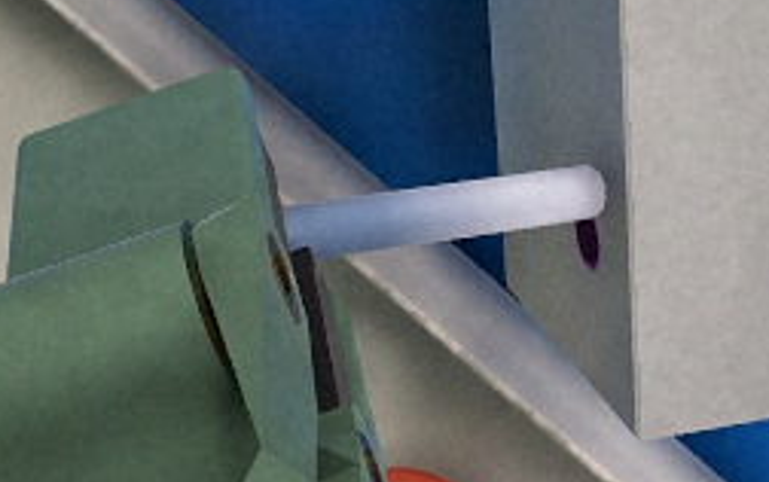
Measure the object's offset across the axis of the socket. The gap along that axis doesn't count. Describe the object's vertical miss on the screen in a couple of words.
Too far up

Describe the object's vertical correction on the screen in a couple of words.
Move it down

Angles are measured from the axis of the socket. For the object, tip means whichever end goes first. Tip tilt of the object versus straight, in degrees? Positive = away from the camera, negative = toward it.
+12°

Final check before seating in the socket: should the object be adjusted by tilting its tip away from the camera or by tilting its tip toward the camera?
It should be adjusted by tilting its tip 12° toward the camera.

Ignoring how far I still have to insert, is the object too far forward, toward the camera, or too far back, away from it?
It's too far forward.

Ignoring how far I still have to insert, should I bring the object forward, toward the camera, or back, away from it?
I should bring it back.

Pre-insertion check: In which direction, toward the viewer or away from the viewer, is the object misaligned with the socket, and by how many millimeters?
Toward the viewer, 9.5 mm
